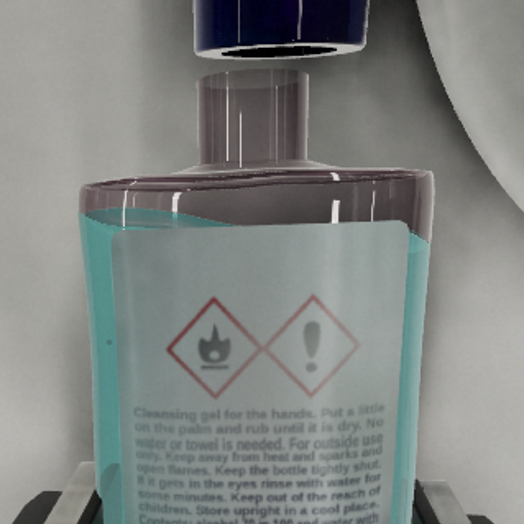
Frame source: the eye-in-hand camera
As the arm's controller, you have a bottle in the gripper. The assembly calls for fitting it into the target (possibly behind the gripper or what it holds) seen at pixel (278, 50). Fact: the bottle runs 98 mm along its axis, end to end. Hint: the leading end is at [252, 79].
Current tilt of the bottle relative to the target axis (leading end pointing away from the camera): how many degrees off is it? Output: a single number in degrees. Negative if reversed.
5.4
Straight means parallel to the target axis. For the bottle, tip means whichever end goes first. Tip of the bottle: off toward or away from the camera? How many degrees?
Away, 5.4°
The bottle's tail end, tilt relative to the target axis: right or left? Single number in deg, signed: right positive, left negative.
0.4
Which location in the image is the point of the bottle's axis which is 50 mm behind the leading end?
[252, 433]
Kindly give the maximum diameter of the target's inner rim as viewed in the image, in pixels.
117 px
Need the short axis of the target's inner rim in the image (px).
12 px
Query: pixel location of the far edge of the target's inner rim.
[277, 56]
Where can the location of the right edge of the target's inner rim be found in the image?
[337, 47]
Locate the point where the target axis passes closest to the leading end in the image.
[278, 77]
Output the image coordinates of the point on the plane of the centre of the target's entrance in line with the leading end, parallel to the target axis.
[252, 53]
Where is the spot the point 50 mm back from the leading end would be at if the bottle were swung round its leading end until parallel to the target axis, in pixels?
[251, 424]
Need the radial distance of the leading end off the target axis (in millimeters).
4 mm
